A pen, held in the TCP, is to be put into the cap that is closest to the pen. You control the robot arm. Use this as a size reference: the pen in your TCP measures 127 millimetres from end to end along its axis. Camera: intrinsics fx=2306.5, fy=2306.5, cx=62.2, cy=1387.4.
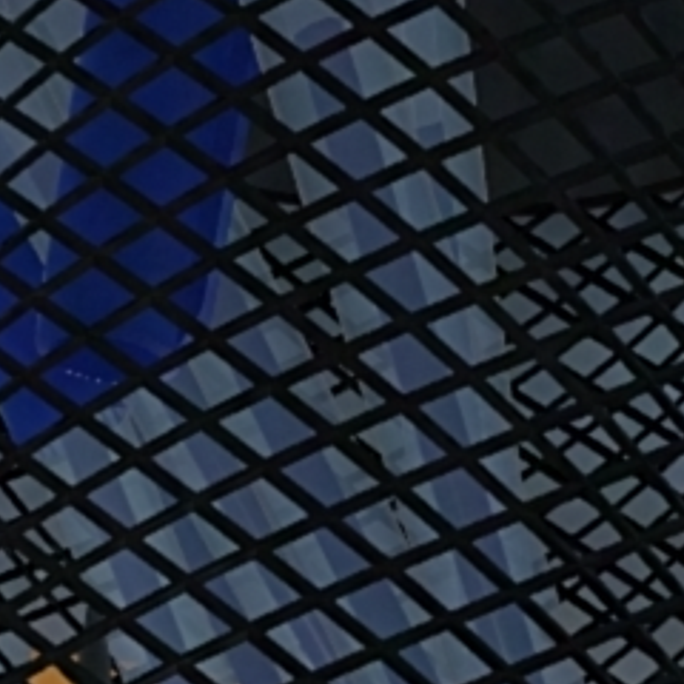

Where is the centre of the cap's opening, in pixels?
(107, 358)
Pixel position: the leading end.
(93, 595)
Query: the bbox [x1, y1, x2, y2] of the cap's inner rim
[48, 334, 165, 382]
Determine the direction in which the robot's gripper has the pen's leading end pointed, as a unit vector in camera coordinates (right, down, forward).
[-0.01, -1.00, -0.06]
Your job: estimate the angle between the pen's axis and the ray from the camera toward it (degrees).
74.5°
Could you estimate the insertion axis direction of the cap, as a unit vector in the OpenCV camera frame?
[0.15, -0.99, -0.07]
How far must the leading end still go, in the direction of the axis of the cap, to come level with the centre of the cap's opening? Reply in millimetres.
15.9 mm
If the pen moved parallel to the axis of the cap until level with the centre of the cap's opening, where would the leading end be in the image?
(133, 332)
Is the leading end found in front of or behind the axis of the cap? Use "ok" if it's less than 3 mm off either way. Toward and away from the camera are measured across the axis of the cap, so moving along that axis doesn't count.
In front
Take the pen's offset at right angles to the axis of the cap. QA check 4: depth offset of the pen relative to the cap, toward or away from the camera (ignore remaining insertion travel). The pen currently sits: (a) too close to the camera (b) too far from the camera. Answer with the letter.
a
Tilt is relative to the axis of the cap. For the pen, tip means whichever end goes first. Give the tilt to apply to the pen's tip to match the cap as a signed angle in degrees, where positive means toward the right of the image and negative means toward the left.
+9.6°
